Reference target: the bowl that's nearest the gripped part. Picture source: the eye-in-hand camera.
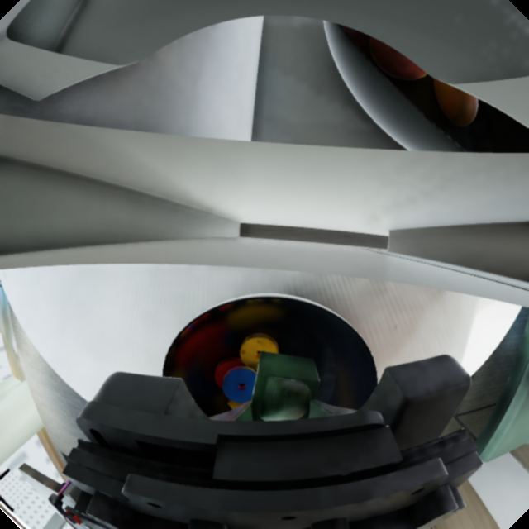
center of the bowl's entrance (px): (268, 403)
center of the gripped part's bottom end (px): (282, 377)
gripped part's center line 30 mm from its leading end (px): (282, 402)
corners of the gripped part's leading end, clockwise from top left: (261, 350), (314, 358), (301, 401), (252, 394)
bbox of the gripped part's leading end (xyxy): [252, 350, 314, 401]
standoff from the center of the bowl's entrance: 0.26 cm
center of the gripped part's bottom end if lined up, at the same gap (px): (268, 405)
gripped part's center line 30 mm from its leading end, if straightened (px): (282, 403)
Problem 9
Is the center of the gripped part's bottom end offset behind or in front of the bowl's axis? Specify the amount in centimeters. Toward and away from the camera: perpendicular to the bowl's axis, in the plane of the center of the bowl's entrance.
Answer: in front, 2.67 cm
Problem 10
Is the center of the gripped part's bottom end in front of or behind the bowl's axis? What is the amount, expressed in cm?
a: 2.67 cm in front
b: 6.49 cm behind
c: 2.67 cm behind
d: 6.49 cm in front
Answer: a
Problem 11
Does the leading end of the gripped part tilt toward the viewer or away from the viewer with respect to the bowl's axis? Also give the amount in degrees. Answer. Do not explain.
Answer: away, 1°
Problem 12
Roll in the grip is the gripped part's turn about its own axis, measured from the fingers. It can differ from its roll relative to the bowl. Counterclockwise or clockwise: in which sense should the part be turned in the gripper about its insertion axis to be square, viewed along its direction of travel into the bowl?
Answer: Counterclockwise
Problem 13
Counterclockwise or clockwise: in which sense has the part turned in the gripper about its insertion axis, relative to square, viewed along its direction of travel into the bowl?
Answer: Clockwise
